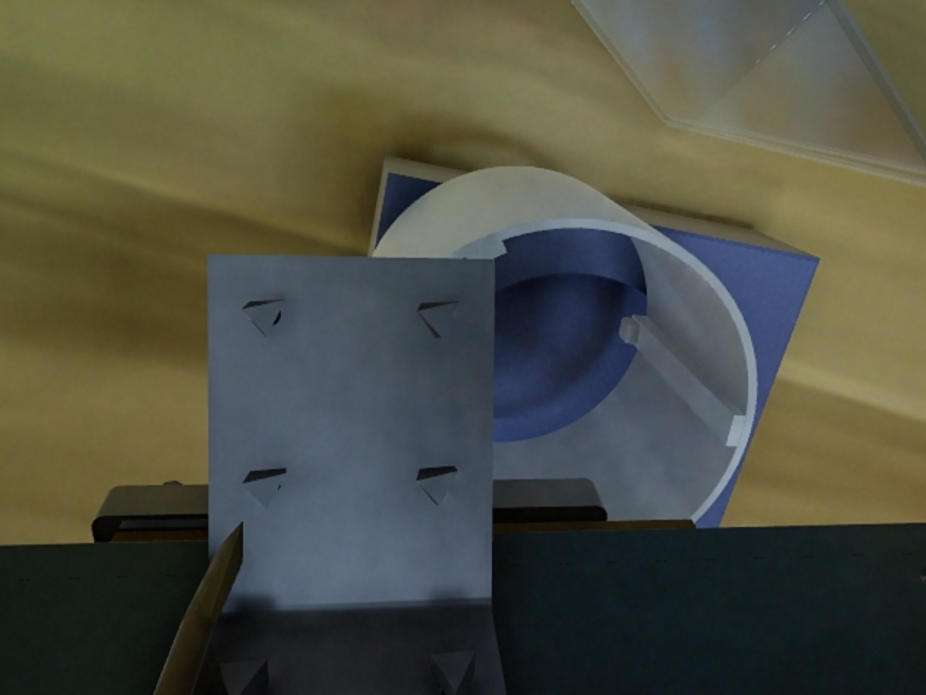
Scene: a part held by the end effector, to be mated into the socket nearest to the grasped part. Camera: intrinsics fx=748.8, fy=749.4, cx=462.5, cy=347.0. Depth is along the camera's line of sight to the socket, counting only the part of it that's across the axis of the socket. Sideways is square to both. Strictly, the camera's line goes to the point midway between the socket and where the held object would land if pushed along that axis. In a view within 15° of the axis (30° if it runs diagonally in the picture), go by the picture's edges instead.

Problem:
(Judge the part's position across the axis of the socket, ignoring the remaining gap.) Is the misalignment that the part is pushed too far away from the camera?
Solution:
No
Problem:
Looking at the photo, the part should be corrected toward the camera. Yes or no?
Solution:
No
